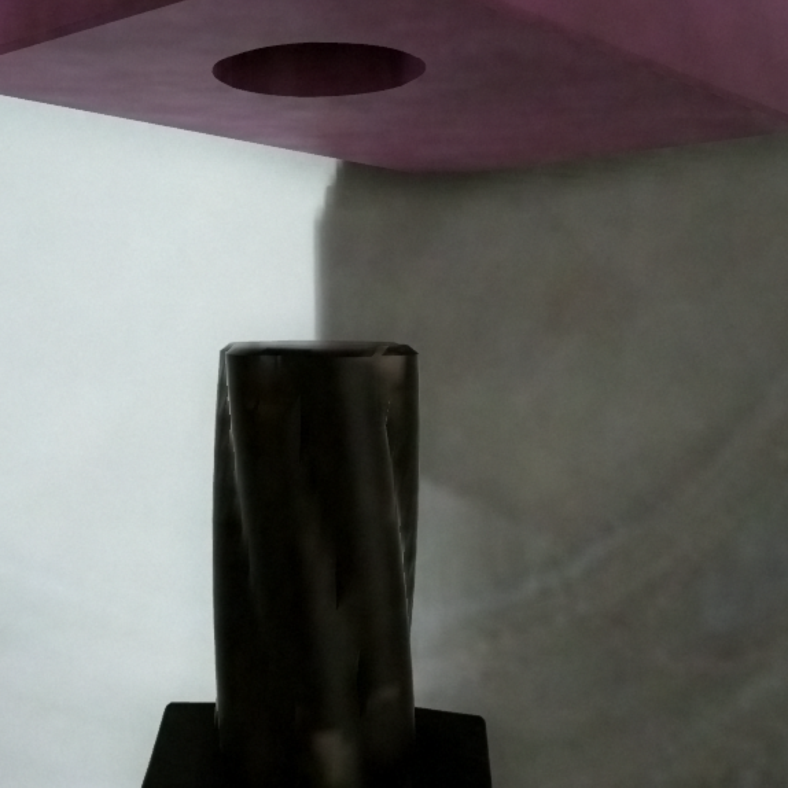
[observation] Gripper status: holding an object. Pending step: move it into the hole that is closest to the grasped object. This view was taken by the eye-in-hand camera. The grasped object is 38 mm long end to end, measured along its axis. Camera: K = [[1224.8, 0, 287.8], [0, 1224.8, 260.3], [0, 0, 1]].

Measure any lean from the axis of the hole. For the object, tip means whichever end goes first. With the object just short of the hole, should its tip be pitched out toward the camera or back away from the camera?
Back away from the camera
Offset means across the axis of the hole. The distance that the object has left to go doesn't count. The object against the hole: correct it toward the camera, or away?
away
